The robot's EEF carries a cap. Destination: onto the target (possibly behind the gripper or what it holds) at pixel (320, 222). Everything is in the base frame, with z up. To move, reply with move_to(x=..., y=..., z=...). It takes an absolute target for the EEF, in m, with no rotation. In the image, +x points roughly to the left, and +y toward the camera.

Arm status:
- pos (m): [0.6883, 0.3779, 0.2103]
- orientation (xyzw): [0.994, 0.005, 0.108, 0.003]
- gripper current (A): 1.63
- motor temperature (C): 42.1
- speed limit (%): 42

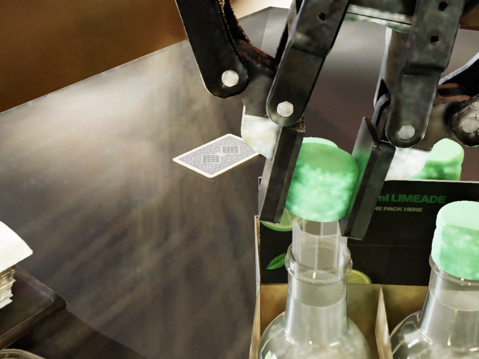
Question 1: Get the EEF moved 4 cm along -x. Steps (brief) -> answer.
Now at [0.6883, 0.3779, 0.2103]
Move by [-0.0400, 0.0000, 0.0000]
x: 0.6883 - 0.0400 = 0.6483
y: 0.3779 + 0.0000 = 0.3779
z: 0.2103 + 0.0000 = 0.2103
So: move_to(x=0.6483, y=0.3779, z=0.2103)
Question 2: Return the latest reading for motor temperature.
42.1 C
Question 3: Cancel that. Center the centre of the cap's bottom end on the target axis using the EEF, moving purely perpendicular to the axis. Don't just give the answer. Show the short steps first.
Now at [0.6883, 0.3779, 0.2103]
Move by [-0.0033, -0.0017, 0.0000]
x: 0.6883 - 0.0033 = 0.6850
y: 0.3779 - 0.0017 = 0.3762
z: 0.2103 + 0.0000 = 0.2103
So: move_to(x=0.6850, y=0.3762, z=0.2103)
